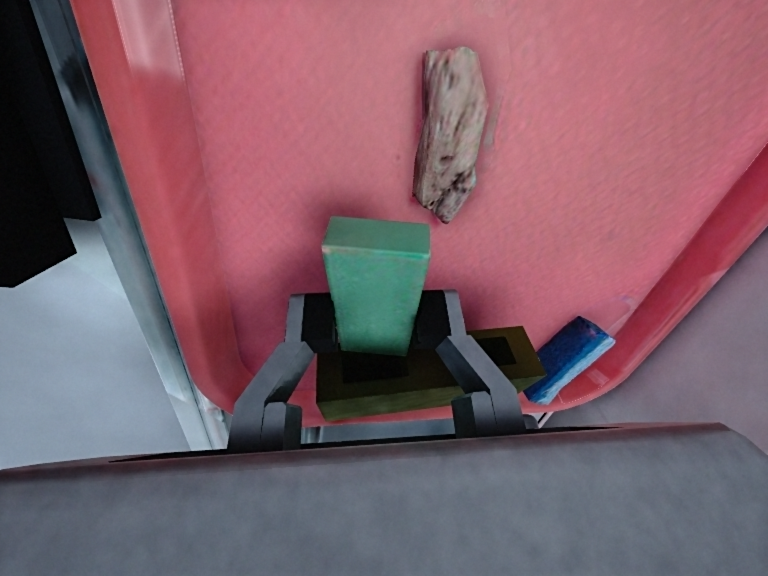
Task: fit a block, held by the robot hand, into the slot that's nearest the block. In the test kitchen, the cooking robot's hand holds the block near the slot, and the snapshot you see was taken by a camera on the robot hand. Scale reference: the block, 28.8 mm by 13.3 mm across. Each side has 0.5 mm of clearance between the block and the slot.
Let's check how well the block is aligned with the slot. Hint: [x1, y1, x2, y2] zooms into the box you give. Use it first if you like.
[280, 190, 480, 390]
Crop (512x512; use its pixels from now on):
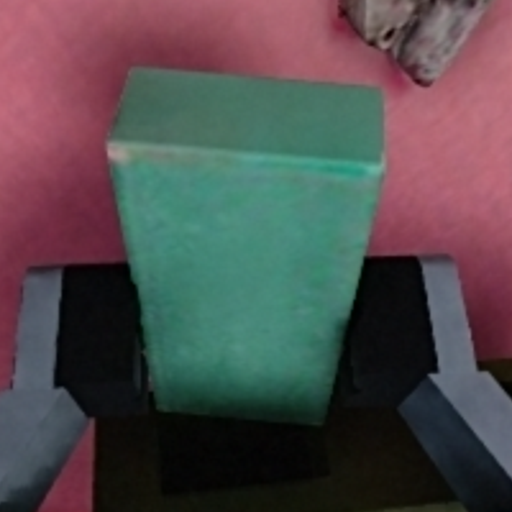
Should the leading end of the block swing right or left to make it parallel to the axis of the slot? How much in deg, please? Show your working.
Leading end at (243, 385)
50 mm back along its center line: (249, 190)
If it were straight, that would be at (258, 198)
The difference has a component of 10.3 px left
At about 8.36 px/mm, that's 10.3 / 8.36 = 1.2 mm
Its back end leans asin(1.2 / 50) = 1° that way, so its leading end points right
Answer: Left, 1 degree
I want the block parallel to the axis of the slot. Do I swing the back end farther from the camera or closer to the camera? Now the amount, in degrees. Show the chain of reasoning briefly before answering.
If it were straight, the block would be seen about 26° from end-on
It's seen about 27° from end-on
Its back end leans 27 - 26 = 1° farther from the camera, so its leading end points closer to the camera
Answer: Closer, 1 degree
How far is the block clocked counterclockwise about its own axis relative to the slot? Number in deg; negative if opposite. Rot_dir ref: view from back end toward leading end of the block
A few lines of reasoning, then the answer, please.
Across its leading end, its midline runs from (162, 377) to (324, 393)
Matched to the slot, that would run from (161, 393) to (323, 377)
So it's rolled about 12° clockwise
Answer: -12
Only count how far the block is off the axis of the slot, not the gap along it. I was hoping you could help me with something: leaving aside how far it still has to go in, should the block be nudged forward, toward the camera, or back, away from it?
forward
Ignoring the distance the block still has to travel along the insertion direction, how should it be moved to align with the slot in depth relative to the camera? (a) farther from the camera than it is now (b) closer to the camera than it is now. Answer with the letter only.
b
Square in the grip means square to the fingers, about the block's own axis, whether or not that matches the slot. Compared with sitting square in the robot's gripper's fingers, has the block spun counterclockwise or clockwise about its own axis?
Clockwise
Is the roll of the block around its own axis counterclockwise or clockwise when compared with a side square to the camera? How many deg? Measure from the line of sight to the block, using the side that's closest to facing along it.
Clockwise, 4 degrees
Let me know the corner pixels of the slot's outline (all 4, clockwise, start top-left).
(154, 416), (316, 400), (330, 476), (157, 495)
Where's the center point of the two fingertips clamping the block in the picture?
(242, 267)
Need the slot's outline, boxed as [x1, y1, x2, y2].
[154, 400, 330, 495]
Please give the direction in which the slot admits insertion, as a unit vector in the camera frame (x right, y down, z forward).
[-0.06, 0.60, 0.80]
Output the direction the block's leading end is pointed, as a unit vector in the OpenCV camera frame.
[-0.04, 0.62, 0.78]
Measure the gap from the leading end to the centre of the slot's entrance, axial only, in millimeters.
6.6 mm
